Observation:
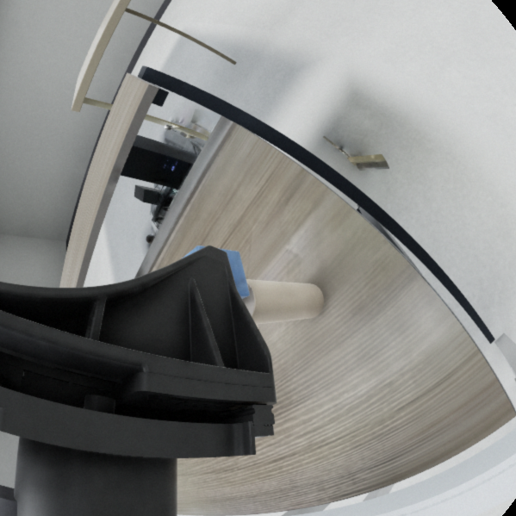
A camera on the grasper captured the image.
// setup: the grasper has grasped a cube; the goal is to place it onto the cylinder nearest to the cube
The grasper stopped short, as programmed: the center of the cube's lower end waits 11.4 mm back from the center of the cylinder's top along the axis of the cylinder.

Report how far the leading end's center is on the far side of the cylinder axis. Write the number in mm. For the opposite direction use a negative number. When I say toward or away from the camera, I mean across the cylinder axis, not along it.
-3.4
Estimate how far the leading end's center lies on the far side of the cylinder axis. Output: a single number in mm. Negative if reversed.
-3.4
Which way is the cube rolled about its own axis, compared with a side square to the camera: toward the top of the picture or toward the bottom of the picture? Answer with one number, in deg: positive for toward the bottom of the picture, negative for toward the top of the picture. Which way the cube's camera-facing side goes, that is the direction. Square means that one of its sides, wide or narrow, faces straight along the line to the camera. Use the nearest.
-23
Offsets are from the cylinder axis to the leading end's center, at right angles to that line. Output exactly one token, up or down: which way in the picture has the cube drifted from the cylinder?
up
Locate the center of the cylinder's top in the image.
[237, 302]
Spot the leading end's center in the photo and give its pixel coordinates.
[228, 281]
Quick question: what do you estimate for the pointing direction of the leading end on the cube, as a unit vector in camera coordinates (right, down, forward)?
[0.82, 0.08, 0.57]
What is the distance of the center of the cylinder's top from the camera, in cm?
17.3 cm
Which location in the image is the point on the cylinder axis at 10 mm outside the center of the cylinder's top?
[225, 302]
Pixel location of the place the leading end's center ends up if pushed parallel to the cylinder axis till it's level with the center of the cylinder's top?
[241, 282]
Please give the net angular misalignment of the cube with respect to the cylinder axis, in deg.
1 degree
